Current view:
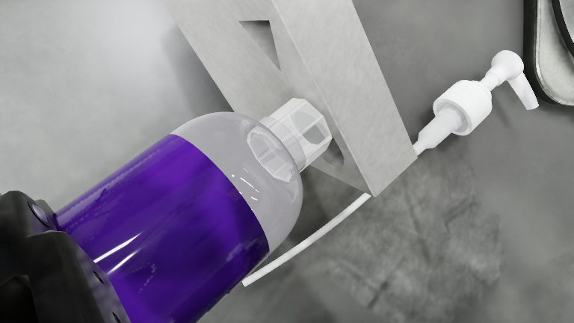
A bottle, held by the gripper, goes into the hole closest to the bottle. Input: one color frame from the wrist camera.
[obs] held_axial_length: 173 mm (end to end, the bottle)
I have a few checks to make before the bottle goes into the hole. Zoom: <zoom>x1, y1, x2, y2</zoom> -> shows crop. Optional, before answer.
<zoom>130, 0, 400, 270</zoom>
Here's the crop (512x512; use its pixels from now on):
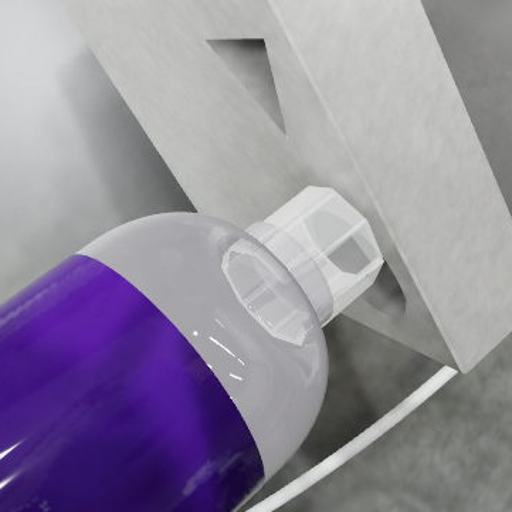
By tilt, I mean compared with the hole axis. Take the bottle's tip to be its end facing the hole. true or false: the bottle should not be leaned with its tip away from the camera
true
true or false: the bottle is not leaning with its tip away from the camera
false
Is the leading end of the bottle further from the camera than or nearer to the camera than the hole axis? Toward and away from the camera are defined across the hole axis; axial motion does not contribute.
Nearer
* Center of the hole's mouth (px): [358, 264]
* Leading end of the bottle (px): [337, 235]
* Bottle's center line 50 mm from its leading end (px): [120, 411]
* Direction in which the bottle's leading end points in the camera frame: [0.70, -0.58, 0.42]
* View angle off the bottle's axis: 60.1°
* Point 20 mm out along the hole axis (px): [281, 330]
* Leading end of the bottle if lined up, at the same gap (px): [346, 274]
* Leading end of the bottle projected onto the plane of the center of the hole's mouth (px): [350, 224]
